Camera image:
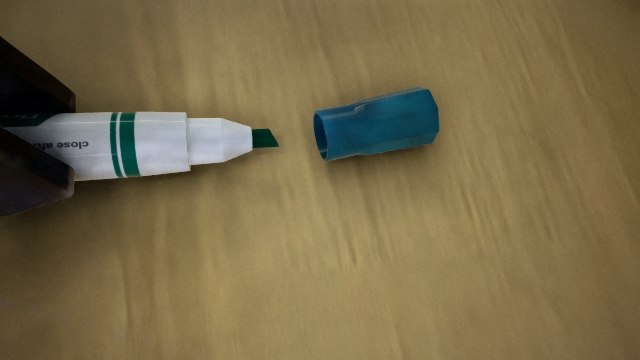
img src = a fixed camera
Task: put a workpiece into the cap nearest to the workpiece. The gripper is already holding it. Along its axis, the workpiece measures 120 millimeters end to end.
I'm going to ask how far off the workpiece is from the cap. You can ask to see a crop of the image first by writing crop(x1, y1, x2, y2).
crop(150, 50, 360, 260)
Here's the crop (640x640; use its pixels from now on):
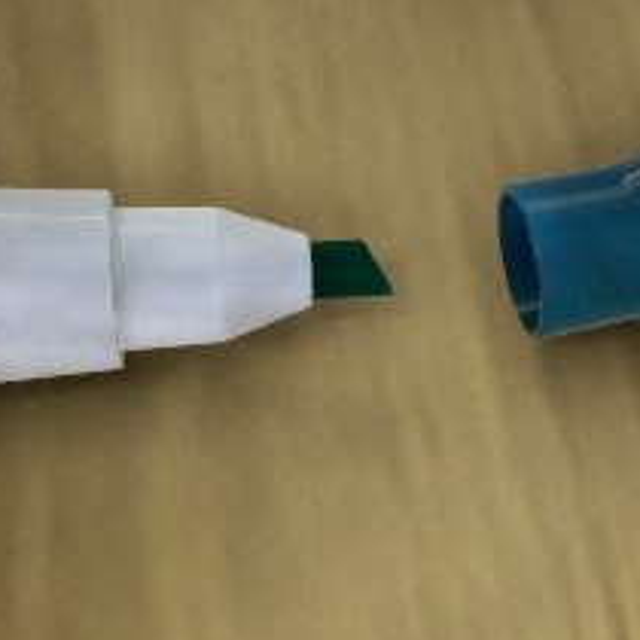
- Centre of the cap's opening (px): (519, 262)
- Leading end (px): (392, 275)
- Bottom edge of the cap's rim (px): (533, 331)
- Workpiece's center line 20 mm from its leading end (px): (169, 286)
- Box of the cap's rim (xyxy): [499, 193, 540, 330]
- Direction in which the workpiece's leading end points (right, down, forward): [0.98, -0.06, 0.20]
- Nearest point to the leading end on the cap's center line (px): (396, 287)
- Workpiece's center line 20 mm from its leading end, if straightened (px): (173, 319)
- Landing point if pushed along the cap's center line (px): (514, 250)
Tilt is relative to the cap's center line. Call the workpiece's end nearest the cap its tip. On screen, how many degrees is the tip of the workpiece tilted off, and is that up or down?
9°, down
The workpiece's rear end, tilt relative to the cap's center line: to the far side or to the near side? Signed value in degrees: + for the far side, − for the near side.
1
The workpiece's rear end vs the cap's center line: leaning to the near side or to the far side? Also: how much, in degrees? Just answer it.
Far side, 1 degree
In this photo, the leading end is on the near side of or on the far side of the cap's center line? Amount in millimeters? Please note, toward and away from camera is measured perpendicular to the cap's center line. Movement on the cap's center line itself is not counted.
Far side, 1 mm
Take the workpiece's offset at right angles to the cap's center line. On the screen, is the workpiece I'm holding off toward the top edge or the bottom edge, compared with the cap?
top
